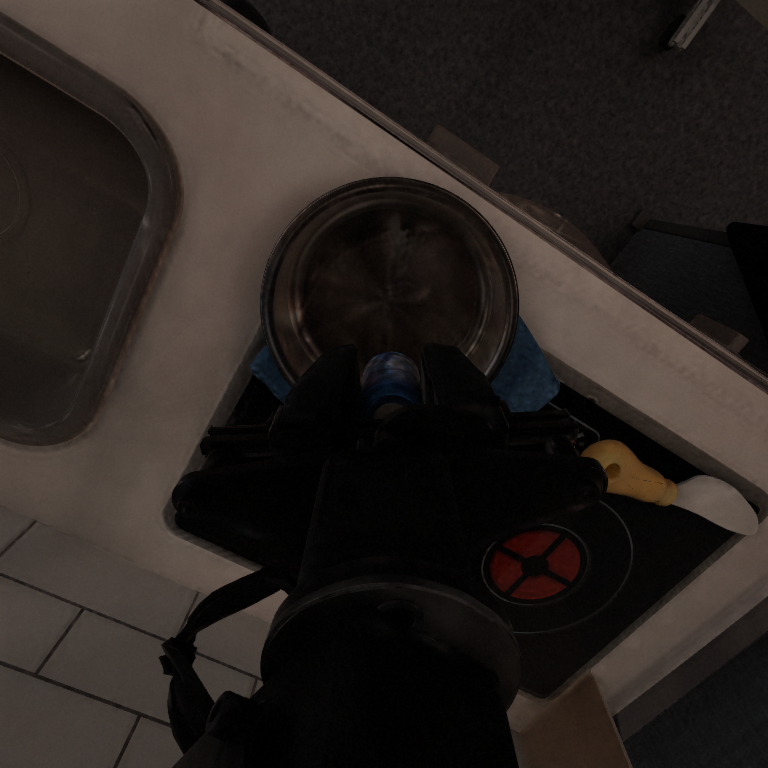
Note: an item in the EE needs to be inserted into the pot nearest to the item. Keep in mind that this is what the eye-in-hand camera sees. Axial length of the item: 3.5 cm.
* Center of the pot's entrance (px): [388, 316]
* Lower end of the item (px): [391, 377]
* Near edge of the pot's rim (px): [392, 186]
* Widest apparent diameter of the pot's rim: 241 px
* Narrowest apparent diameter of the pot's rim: 235 px
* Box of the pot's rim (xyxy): [269, 186, 509, 423]
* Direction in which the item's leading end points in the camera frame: [0.01, -0.40, 0.92]
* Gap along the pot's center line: 0.0087 m
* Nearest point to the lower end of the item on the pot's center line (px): [388, 323]
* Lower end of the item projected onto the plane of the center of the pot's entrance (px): [391, 369]

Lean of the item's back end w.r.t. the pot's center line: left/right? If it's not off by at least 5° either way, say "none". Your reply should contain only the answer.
none

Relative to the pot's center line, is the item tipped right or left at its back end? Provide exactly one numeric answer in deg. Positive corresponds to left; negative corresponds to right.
-1

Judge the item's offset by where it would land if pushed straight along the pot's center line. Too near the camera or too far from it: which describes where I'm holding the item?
Too far from it.
